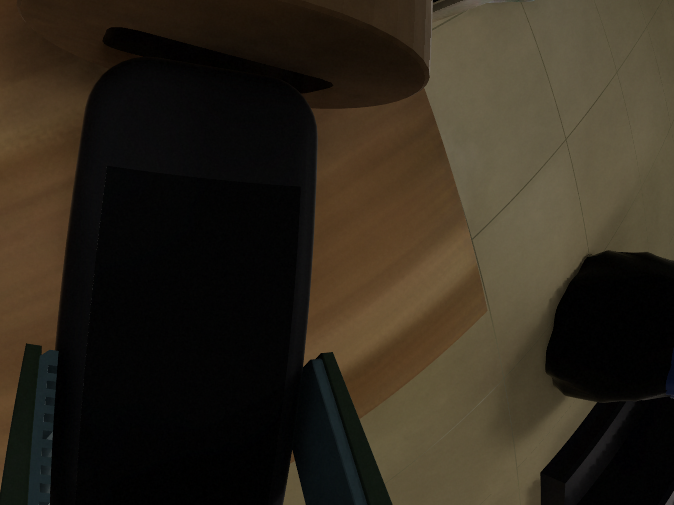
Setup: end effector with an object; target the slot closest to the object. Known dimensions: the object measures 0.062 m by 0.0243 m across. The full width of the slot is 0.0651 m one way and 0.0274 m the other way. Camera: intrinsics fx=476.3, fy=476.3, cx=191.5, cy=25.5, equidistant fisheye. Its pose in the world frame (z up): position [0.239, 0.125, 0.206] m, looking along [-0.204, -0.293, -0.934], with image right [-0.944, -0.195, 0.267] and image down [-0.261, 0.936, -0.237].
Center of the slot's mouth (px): [218, 65]
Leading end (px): [205, 74]
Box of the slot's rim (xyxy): [100, 22, 343, 95]
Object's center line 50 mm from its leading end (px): [189, 258]
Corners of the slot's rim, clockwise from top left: [109, 22], [343, 84], [297, 95], [100, 45]
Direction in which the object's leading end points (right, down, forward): [0.09, -0.91, 0.41]
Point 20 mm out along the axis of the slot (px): [204, 135]
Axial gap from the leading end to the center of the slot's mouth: 3.3 mm
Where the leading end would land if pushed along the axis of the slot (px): [207, 62]
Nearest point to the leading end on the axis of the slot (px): [216, 76]
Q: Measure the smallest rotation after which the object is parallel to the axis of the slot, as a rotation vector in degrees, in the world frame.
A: [-8, 0, -4]
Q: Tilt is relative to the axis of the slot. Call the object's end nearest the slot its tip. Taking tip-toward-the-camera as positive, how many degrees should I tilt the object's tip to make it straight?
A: 7 degrees
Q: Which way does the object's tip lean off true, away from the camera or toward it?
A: Away
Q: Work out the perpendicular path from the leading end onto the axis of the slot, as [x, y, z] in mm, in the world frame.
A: [-3.0, 0.0, 0.4]
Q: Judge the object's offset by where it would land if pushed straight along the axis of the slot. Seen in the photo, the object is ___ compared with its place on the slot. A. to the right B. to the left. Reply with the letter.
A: B
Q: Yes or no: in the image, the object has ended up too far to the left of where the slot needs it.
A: Yes
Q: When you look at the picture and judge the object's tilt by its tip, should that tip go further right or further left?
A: The tip should go further right.
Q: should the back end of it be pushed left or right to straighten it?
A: left
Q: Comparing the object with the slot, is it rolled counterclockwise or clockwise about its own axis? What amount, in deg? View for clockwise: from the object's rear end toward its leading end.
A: Counterclockwise, 3 deg
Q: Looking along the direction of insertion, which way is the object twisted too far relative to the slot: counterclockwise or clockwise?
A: counterclockwise
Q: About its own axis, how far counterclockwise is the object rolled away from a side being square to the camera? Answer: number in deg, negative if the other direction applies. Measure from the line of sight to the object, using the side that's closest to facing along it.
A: -14
